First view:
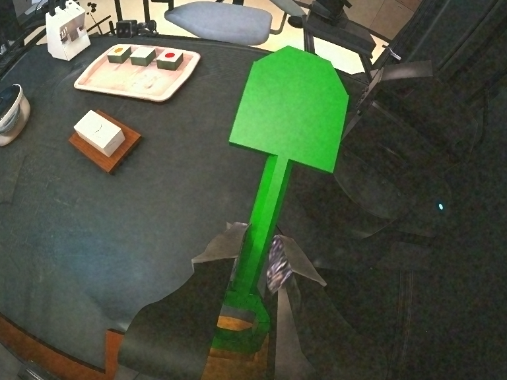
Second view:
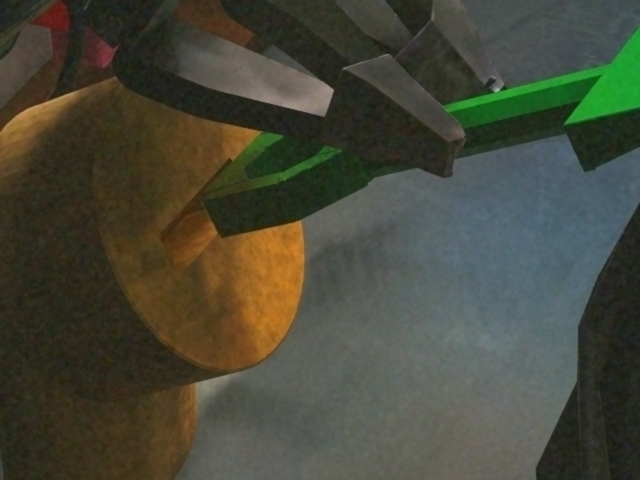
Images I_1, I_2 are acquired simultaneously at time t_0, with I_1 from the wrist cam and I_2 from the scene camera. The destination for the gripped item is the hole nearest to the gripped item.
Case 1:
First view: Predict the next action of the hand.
Tilt the gripped item's rear end 3 deg left and 3 deg closer to the camera, pivoting on its leading end. Shift the gripped item 2.1 mm right and 5.0 mm farther from the camera. Then slide it straight in.
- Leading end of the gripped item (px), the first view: (225, 344)
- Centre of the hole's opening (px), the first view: (226, 352)
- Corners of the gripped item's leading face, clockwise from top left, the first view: (197, 333), (252, 343), (254, 354), (195, 344)
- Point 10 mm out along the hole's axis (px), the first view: (229, 342)
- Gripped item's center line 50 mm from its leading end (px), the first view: (246, 276)
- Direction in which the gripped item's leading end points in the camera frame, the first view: [-0.27, 0.96, 0.04]
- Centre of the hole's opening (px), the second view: (206, 214)
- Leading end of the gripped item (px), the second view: (238, 182)
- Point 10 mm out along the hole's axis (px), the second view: (235, 205)
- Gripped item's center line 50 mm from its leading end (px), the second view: (395, 145)
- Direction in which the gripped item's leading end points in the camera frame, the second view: [-0.78, 0.16, 0.61]
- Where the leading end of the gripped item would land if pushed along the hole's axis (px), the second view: (202, 194)
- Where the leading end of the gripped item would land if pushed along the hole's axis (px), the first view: (222, 356)

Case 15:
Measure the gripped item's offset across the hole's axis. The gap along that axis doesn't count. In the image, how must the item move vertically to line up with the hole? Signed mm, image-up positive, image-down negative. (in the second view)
-5.4 mm
